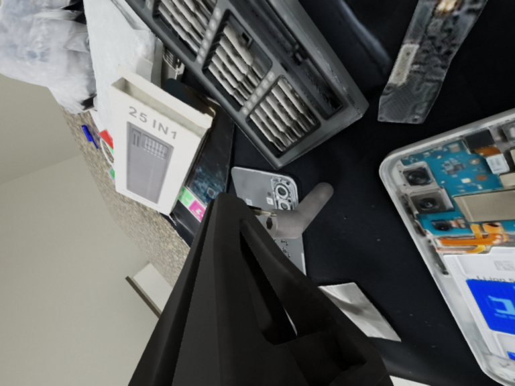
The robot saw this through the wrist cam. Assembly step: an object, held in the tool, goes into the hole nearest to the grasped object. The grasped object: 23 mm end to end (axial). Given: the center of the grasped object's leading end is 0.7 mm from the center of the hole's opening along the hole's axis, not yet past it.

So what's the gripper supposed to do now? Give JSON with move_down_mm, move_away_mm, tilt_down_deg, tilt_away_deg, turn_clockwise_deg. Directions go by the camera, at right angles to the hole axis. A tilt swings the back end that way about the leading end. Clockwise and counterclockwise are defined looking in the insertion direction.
{"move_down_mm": 4.4, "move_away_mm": 8.5, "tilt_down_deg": 9, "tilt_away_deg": -4, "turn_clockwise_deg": 0}
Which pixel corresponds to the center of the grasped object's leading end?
(276, 215)
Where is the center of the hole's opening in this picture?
(269, 223)
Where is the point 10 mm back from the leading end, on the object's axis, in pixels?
(258, 211)
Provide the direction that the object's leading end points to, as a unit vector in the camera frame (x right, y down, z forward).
[0.91, 0.23, 0.33]
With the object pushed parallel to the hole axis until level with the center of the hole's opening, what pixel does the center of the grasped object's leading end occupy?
(277, 215)
